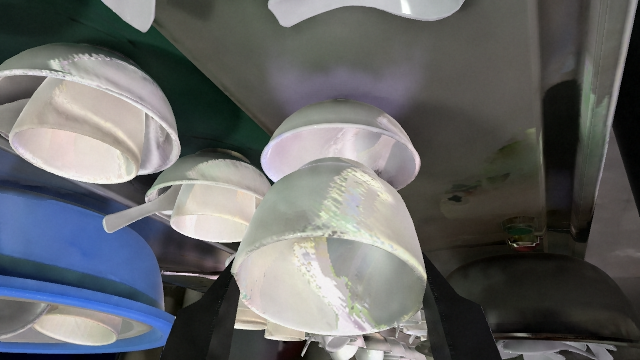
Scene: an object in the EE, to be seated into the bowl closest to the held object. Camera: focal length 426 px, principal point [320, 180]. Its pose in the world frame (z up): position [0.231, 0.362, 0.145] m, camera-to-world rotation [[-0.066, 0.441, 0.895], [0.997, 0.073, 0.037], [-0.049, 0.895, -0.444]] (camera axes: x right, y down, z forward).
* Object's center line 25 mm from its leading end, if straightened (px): [333, 245]
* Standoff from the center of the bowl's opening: 32 mm
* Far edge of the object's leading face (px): [334, 221]
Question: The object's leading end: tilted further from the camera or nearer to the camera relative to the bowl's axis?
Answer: Further
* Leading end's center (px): [335, 191]
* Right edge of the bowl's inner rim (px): [415, 171]
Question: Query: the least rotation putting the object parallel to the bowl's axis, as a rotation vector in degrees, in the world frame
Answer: [-3, 18, 0]
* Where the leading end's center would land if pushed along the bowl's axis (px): [338, 129]
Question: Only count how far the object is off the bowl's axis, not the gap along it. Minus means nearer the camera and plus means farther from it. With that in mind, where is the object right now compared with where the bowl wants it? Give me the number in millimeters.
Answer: -41 mm
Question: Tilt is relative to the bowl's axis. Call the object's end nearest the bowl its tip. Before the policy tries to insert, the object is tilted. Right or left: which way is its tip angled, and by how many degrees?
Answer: Right, 2 degrees
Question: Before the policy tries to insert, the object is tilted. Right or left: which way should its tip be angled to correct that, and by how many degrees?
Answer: Left, 2 degrees
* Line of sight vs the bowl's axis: 62 degrees
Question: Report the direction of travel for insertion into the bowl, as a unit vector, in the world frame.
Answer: [0.00, 0.00, -1.00]
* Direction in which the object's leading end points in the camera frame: [0.08, -0.71, 0.70]
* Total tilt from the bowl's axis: 18 degrees
